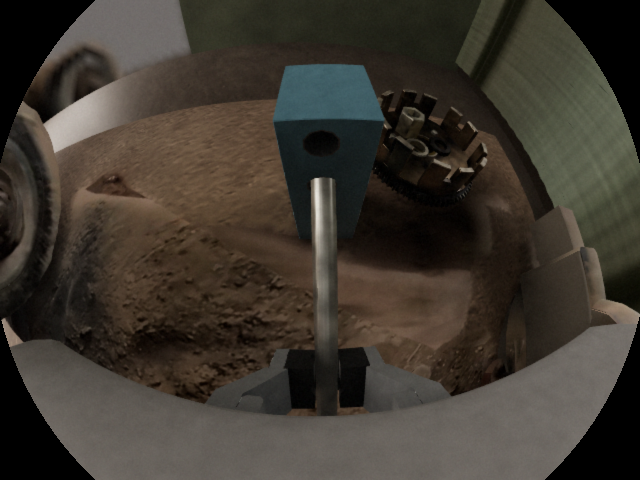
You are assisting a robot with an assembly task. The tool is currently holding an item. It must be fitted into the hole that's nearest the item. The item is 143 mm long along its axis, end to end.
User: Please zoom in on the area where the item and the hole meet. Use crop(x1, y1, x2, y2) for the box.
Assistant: crop(260, 130, 430, 300)
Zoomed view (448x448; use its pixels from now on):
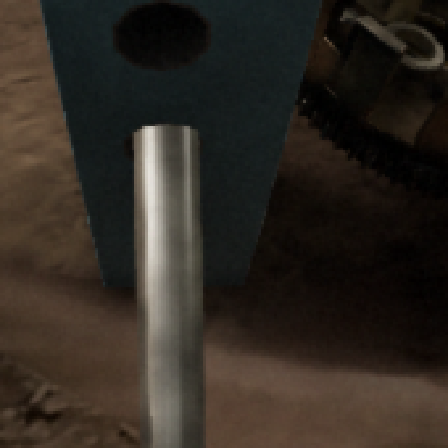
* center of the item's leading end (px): x=166, y=134
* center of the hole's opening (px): x=162, y=37
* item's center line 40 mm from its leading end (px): x=172, y=432
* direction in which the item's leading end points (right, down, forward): [-0.02, -1.00, 0.01]
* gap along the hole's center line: 19.8 mm
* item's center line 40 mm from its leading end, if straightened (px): x=174, y=436
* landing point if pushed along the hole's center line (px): x=162, y=35

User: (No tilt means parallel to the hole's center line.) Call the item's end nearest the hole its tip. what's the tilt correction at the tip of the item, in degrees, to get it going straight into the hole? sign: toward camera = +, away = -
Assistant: -22°

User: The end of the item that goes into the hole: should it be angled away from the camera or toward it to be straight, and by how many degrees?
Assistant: Away from the camera, 22°

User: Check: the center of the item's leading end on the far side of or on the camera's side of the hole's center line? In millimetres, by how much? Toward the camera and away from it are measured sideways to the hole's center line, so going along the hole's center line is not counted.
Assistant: camera's side, 0.3 mm
